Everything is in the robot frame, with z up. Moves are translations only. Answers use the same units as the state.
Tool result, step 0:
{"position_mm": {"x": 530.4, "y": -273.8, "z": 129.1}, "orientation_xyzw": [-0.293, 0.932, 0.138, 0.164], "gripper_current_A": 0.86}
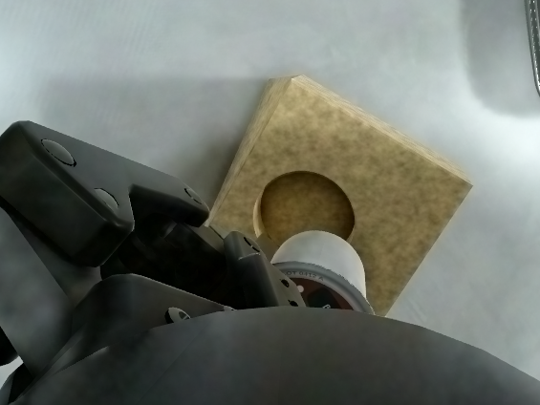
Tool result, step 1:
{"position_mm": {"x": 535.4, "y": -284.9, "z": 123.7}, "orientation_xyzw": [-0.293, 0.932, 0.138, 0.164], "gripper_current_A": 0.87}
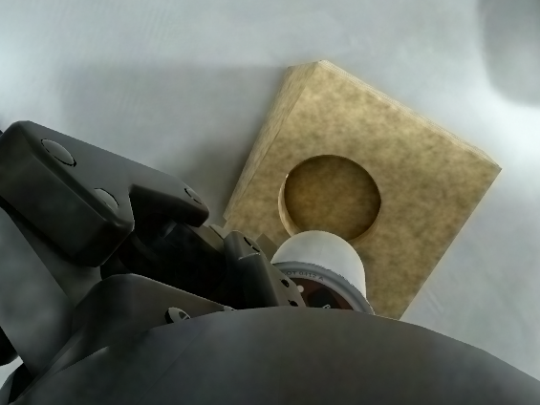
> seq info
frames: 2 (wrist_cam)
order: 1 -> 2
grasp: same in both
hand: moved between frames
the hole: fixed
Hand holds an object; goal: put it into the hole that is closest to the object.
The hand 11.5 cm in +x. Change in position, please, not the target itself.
{"x": 115.0, "y": 0.0, "z": 0.0}
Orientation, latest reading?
[-0.293, 0.932, 0.138, 0.164]
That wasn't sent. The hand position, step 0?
{"x": 530.4, "y": -273.8, "z": 129.1}
